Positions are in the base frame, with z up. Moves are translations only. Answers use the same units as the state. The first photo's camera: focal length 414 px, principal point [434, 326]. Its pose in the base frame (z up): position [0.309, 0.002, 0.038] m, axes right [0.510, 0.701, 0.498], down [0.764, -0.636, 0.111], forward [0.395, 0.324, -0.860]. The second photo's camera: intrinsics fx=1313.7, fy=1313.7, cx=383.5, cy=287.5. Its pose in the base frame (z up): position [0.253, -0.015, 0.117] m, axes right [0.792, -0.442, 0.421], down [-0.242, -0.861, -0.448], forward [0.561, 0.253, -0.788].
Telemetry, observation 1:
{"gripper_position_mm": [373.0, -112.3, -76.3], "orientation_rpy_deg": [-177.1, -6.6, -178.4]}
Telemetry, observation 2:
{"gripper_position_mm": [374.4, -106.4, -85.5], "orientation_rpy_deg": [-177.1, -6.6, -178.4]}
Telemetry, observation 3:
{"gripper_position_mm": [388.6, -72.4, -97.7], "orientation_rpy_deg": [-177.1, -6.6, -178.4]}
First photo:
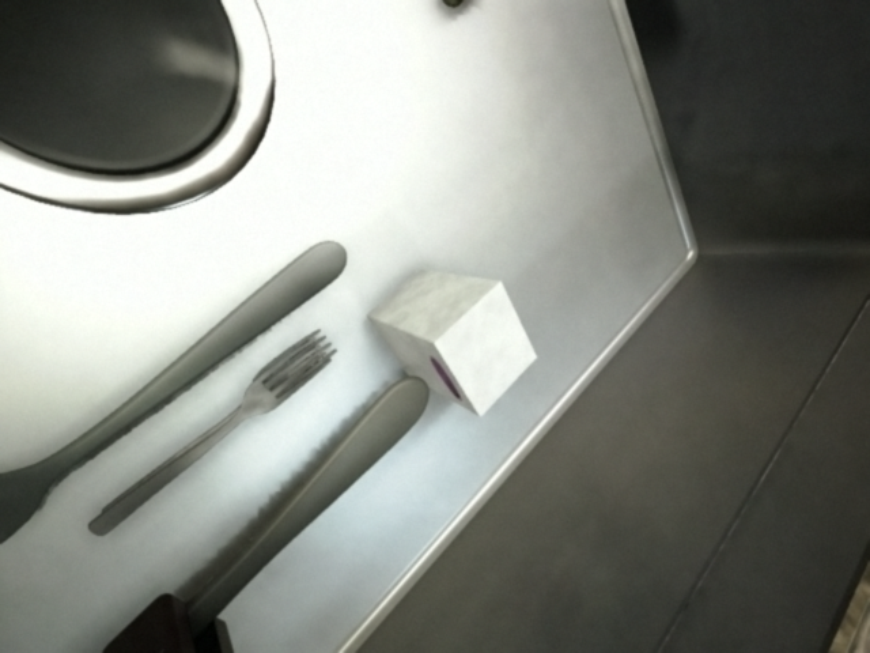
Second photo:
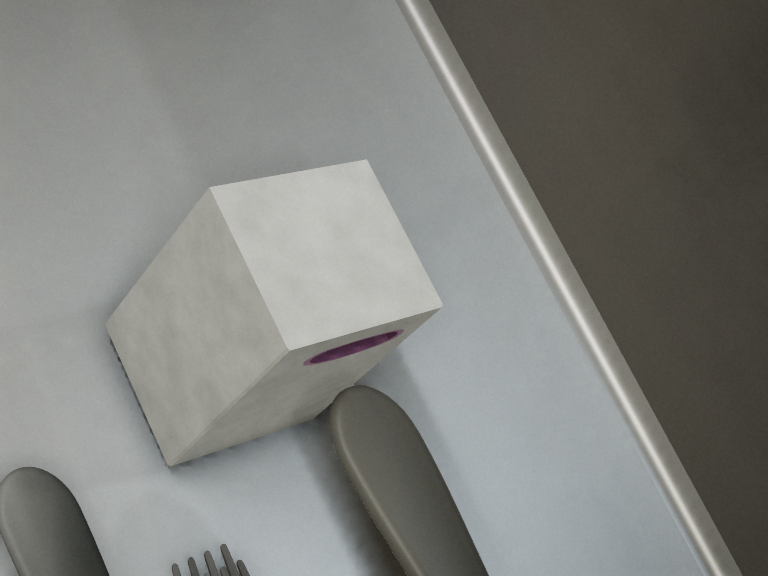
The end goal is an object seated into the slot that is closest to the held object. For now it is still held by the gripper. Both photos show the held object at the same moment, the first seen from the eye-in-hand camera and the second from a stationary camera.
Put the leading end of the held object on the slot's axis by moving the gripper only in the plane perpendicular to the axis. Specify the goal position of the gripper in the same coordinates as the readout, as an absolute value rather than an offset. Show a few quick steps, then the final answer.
Now at [388.6, -72.4, -97.7]
Move by [4.1, 0.0, 1.9]
x: 388.6 + 4.1 = 392.7
y: -72.4 + 0.0 = -72.4
z: -97.7 + 1.9 = -95.8
Answer: [392.7, -72.4, -95.8]
